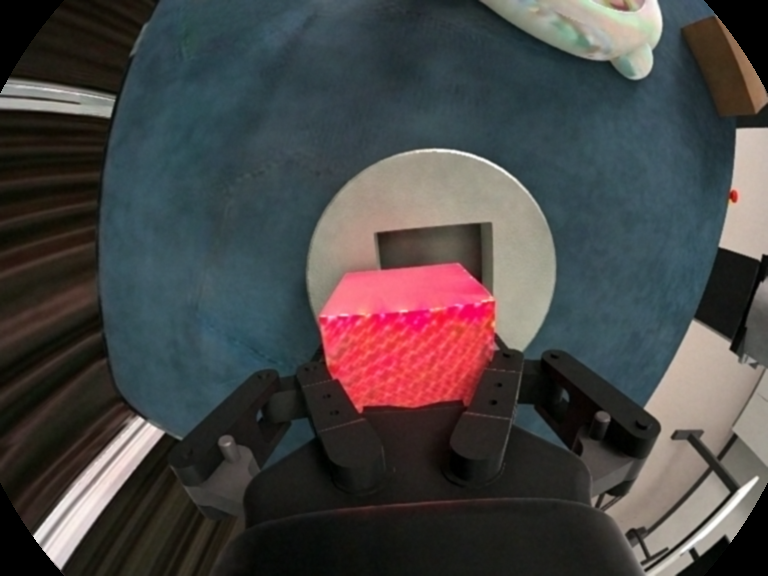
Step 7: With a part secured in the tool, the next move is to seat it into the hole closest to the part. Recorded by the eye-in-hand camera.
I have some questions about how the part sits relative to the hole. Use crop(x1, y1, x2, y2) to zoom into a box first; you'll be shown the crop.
crop(270, 160, 540, 430)
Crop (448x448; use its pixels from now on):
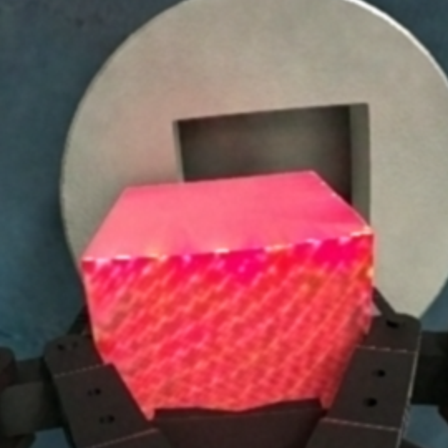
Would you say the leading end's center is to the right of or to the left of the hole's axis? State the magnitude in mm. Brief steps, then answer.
Leading end at [226, 269], hole at [278, 208]
Gap along the axis ≈ 2.1 mm
Pushed straight in, it lands at [226, 266]
Its miss has a component of 63.9 px to the left
Scale that way ≈ 2.7 px/mm
Offset = 63.9 / 2.7 = 23.7 mm
Answer: Left, 23.7 mm
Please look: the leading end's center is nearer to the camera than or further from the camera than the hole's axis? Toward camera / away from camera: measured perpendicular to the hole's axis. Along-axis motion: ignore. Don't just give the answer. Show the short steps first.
Leading end at [226, 269], hole at [278, 208]
Gap along the axis ≈ 2.1 mm
Pushed straight in, it lands at [226, 266]
Its miss has a component of 45.3 px further from the camera
Scale that way ≈ 2.52 px/mm
Offset = 45.3 / 2.52 = 18.0 mm
Answer: Further
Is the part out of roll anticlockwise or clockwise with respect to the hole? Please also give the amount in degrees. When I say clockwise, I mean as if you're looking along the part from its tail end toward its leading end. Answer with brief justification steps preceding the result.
Across its leading end, its midline runs from [136, 275] to [316, 260]
Matched to the hole, that would run from [136, 276] to [316, 260]
So it's rolled about 1° clockwise
Answer: Clockwise, 1°
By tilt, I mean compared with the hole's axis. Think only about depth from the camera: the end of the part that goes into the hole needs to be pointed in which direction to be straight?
Toward the camera
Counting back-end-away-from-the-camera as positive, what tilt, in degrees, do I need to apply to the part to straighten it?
2 degrees
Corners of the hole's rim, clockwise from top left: [169, 119], [368, 102], [369, 286], [192, 304]
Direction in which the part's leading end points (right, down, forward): [0.04, -0.27, 0.96]
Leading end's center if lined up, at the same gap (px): [278, 210]
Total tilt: 2°
